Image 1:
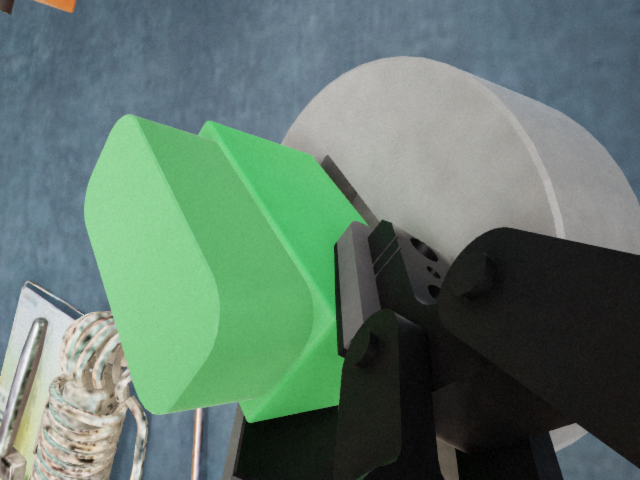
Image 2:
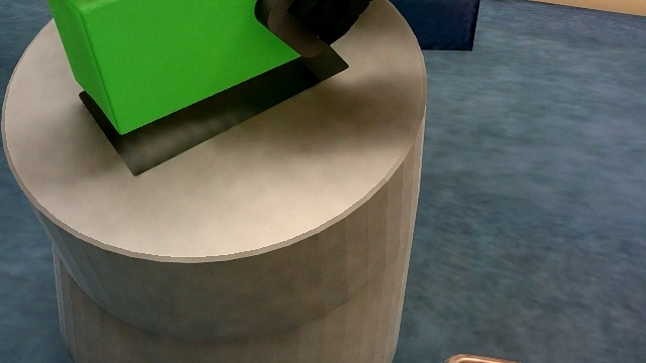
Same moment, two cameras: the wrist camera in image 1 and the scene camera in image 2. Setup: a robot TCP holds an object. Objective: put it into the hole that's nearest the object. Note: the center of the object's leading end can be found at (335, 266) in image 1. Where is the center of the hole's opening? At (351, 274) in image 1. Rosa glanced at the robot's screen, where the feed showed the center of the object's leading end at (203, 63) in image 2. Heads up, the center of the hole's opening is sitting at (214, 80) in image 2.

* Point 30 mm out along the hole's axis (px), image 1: (257, 276)
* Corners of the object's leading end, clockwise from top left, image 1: (312, 154), (446, 317), (362, 401), (259, 232)
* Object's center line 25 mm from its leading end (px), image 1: (264, 258)
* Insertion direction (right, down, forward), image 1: [0.80, 0.03, 0.61]
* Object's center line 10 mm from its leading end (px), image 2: (196, 31)
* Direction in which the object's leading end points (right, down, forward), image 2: [0.09, 0.73, 0.68]
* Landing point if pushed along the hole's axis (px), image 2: (206, 78)
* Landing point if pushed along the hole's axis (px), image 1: (352, 266)
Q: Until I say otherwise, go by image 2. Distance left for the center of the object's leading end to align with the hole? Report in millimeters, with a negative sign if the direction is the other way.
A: -2.0
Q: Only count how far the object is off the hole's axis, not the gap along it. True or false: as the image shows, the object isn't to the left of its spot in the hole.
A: False
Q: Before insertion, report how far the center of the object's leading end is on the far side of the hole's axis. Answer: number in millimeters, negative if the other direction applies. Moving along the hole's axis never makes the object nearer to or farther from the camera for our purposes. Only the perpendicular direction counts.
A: 1.2
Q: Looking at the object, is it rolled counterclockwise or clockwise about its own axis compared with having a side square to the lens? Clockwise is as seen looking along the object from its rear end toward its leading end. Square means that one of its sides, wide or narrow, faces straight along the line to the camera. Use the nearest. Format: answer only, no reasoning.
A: Counterclockwise
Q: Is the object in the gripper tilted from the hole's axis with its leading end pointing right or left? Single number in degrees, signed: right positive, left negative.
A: 0.1
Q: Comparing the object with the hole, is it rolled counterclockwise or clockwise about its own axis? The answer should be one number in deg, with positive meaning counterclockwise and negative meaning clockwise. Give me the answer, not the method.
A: 0.5
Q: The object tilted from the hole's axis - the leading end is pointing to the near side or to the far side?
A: Near side
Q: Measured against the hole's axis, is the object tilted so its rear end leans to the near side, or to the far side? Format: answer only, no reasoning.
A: Far side
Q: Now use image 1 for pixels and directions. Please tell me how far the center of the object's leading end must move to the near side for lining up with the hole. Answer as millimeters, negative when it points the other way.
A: -0.3
